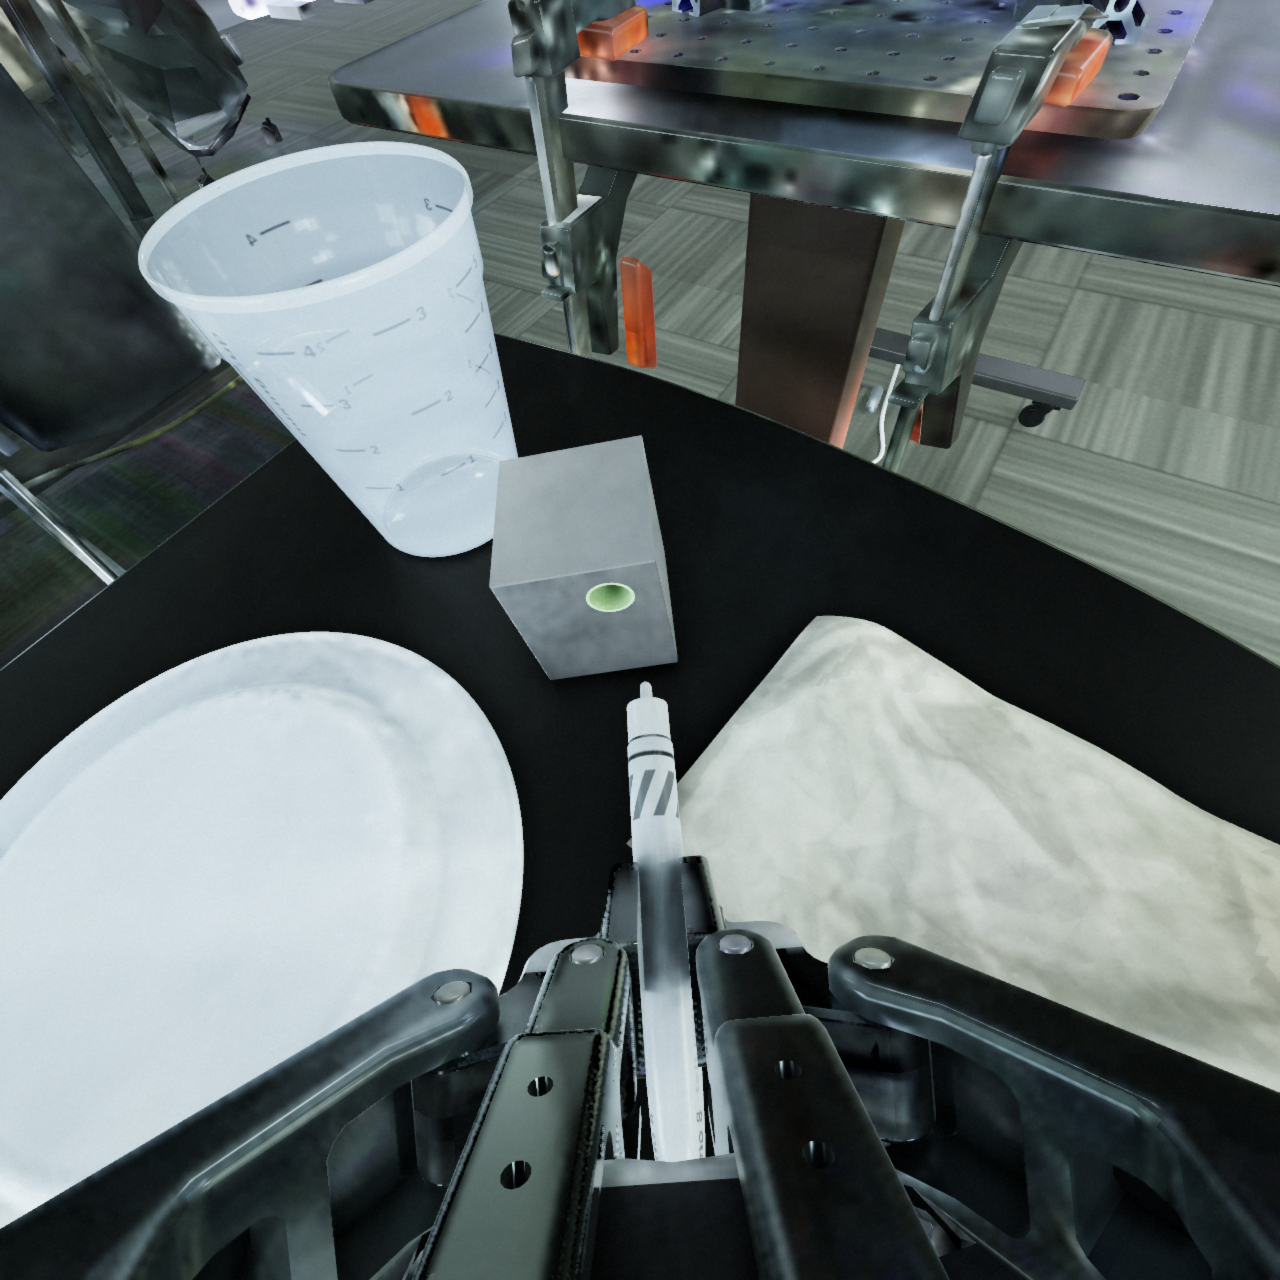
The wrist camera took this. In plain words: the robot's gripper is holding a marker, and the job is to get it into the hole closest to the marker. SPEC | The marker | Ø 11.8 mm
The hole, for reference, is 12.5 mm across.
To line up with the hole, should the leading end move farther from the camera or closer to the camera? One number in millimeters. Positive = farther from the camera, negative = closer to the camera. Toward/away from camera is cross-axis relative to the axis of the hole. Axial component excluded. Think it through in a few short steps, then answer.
Leading end at [645, 682], hole at [610, 597]
Gap along the axis ≈ 25.7 mm
Pushed straight in, it lands at [638, 606]
Its miss has a component of 10.4 px farther from the camera
Scale that way ≈ 1.96 px/mm
Offset = 10.4 / 1.96 = 5.3 mm
=> -5.3

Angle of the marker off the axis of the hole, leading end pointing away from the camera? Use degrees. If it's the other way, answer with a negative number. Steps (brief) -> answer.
If it were straight, the marker would be seen about 63° from end-on
It's seen about 62° from end-on
Its tail end leans 63 - 62 = 1° closer to the camera, so its leading end points farther from the camera
=> 1

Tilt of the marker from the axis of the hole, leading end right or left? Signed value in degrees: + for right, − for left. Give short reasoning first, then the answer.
Leading end at [645, 682]
50 mm back along its center line: [659, 874]
If it were straight, that would be at [662, 874]
The difference has a component of 2.8 px left
At about 4.34 px/mm, that's 2.8 / 4.34 = 0.6 mm
Its tail end leans asin(0.6 / 50) = 1° that way, so its leading end points right
=> 1

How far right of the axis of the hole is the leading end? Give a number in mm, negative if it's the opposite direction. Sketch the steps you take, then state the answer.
Leading end at [645, 682], hole at [610, 597]
Gap along the axis ≈ 25.7 mm
Pushed straight in, it lands at [638, 606]
Its miss has a component of 27.7 px right
Scale that way ≈ 3.38 px/mm
Offset = 27.7 / 3.38 = 8.2 mm
=> 8.2

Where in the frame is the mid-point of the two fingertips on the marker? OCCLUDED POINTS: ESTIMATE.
[661, 905]

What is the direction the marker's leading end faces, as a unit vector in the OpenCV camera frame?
[-0.06, -0.84, 0.54]

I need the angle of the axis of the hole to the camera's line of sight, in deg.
54°
